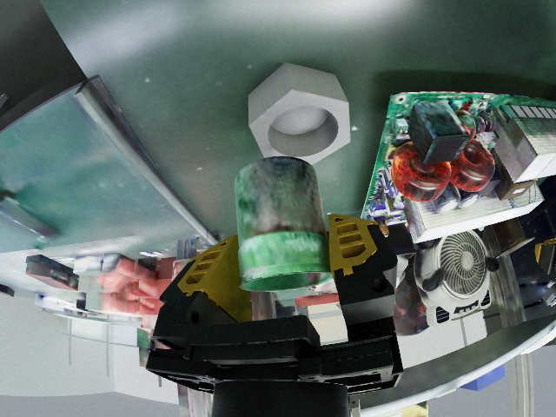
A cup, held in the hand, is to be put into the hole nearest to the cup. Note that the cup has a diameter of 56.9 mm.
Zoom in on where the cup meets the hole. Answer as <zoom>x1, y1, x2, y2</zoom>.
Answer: <zoom>160, 60, 410, 310</zoom>
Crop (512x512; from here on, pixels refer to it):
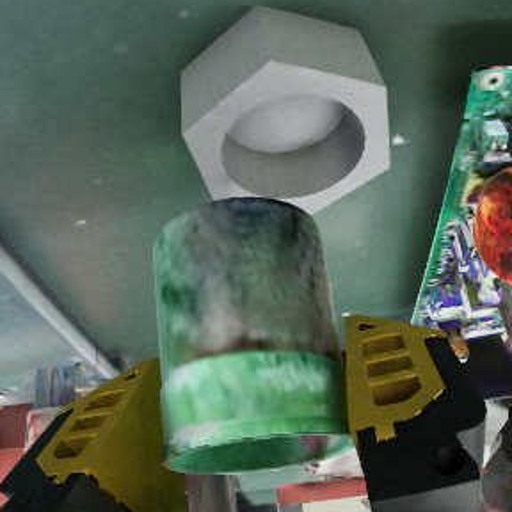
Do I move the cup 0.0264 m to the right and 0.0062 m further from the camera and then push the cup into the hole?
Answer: Yes. It's already straight, so go ahead.
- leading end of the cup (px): (237, 246)
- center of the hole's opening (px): (294, 151)
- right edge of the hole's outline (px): (365, 141)
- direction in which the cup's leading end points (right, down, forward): [-0.10, -0.88, 0.46]
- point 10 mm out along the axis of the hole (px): (298, 168)
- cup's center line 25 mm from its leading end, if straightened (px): (244, 311)
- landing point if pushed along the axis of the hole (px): (226, 150)
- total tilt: 2 deg
